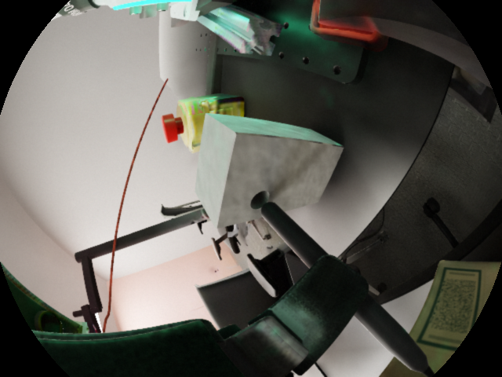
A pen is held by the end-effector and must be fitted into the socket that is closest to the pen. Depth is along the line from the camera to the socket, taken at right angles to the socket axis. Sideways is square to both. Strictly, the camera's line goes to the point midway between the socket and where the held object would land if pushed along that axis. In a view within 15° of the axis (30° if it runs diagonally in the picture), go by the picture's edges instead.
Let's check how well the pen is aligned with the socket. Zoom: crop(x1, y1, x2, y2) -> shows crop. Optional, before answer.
crop(220, 170, 320, 270)
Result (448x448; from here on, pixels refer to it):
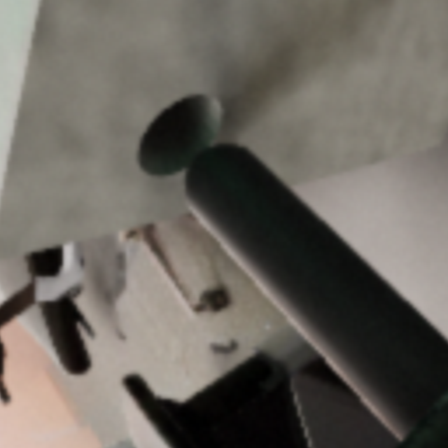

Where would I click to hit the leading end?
(210, 169)

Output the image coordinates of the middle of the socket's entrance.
(180, 136)

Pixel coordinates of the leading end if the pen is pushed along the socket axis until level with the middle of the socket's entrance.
(197, 155)

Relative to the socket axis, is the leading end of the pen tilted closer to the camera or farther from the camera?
farther

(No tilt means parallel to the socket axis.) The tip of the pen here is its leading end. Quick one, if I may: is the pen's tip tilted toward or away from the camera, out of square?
Away

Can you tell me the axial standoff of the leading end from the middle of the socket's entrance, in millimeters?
2.6 mm

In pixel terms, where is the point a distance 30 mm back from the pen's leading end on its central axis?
(391, 356)

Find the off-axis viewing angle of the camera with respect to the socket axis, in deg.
54 degrees

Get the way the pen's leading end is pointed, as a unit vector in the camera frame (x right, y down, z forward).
[-0.50, -0.50, 0.71]

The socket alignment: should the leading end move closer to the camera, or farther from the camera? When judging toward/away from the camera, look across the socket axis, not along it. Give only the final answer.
closer

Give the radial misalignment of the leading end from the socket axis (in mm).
4.8 mm
